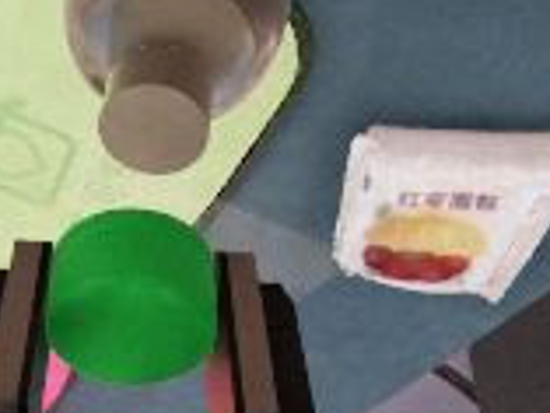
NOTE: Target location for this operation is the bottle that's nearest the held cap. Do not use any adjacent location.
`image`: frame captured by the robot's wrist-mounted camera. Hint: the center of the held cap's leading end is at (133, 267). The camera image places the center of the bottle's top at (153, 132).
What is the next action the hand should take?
Tilt the held cap's back end 6° left and 4° to the far side, pivoting on its leading end. Move the held cap 0.7 mm left and 3.1 mm to the far side. Then slide it straight on.
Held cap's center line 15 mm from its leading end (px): (131, 328)
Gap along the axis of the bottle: 43.3 mm
